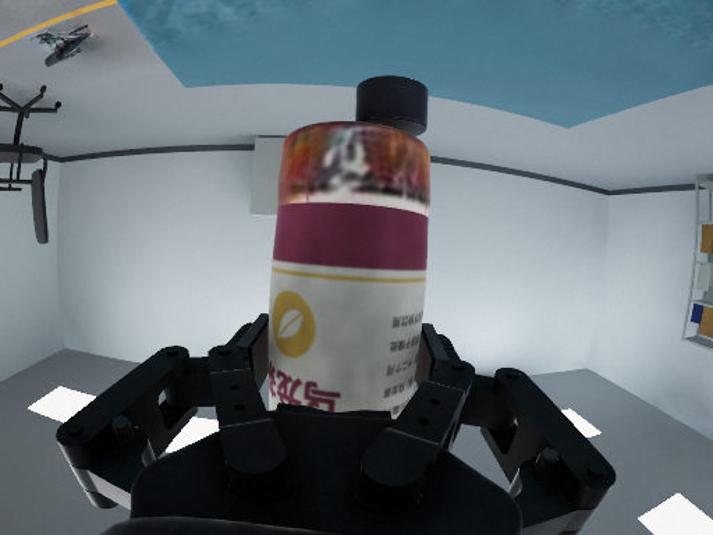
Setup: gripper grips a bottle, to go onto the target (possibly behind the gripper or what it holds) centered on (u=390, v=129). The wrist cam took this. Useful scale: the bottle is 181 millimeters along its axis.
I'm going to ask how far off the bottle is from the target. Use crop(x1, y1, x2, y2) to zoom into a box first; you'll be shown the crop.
crop(170, 80, 540, 450)
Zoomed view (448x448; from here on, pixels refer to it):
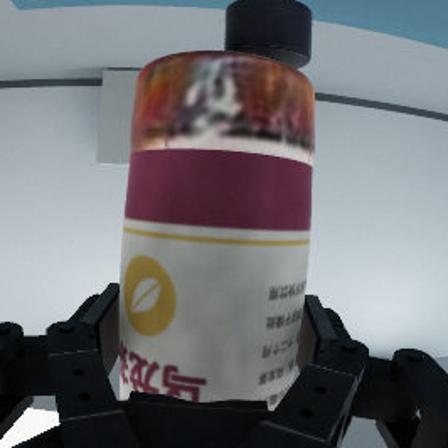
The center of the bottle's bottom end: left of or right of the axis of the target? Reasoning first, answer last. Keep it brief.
Leading end at (225, 77), target at (267, 61)
Gap along the axis ≈ 5.4 mm
Pushed straight on, it lands at (226, 62)
Its miss has a component of 40.4 px left
Scale that way ≈ 2.84 px/mm
Offset = 40.4 / 2.84 = 14.2 mm
Final answer: Left
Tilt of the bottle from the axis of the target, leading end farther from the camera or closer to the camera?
Farther
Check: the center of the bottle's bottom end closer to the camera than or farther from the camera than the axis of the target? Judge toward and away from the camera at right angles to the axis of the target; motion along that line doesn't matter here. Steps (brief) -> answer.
Leading end at (225, 77), target at (267, 61)
Gap along the axis ≈ 5.4 mm
Pushed straight on, it lands at (226, 62)
Its miss has a component of 4.1 px farther from the camera
Scale that way ≈ 0.82 px/mm
Offset = 4.1 / 0.82 = 5.0 mm
Final answer: Farther
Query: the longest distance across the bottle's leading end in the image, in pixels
164
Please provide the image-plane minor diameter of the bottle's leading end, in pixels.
51
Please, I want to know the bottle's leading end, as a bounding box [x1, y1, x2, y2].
[143, 45, 306, 98]
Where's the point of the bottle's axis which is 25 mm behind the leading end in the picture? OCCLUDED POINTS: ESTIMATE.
(220, 144)
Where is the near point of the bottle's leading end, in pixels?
(222, 45)
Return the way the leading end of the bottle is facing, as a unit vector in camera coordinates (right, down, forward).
[0.07, -1.00, -0.05]
